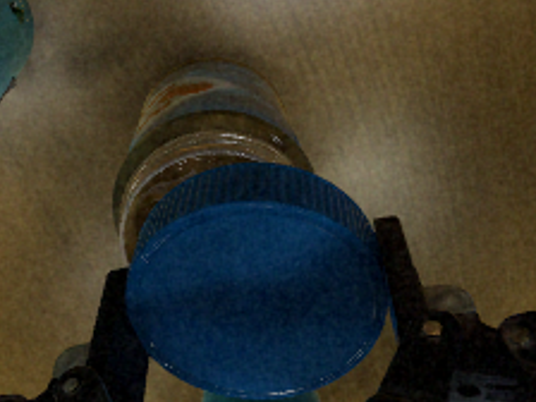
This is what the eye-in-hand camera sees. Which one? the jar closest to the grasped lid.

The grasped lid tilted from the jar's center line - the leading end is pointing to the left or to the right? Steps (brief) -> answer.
Leading end at (257, 271)
10 mm back along its center line: (256, 293)
If it were straight, that would be at (260, 291)
The difference has a component of 4.0 px to the left
At about 3.57 px/mm, that's 4.0 / 3.57 = 1.1 mm
Its rear end leans asin(1.1 / 10) = 6° that way, so its leading end points to the right
Answer: right
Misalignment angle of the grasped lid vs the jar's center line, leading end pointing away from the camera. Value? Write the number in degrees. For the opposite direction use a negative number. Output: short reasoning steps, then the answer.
Leading end at (257, 271)
10 mm back along its center line: (256, 293)
If it were straight, that would be at (260, 291)
The difference has a component of 2.4 px further from the camera
At about 2.92 px/mm, that's 2.4 / 2.92 = 0.8 mm
Its rear end leans asin(0.8 / 10) = 5° that way, so its leading end points nearer to the camera
Answer: -5
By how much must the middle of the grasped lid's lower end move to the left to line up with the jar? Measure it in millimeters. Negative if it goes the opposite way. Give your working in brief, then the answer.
Leading end at (257, 271), jar at (217, 243)
Gap along the axis ≈ 18.2 mm
Pushed straight on, it lands at (252, 241)
Its miss has a component of 35.0 px to the right
Scale that way ≈ 3.11 px/mm
Offset = 35.0 / 3.11 = 11.3 mm
Answer: 11.3
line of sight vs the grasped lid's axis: 38°
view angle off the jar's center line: 30°
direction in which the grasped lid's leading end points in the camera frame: [0.02, -0.54, 0.84]
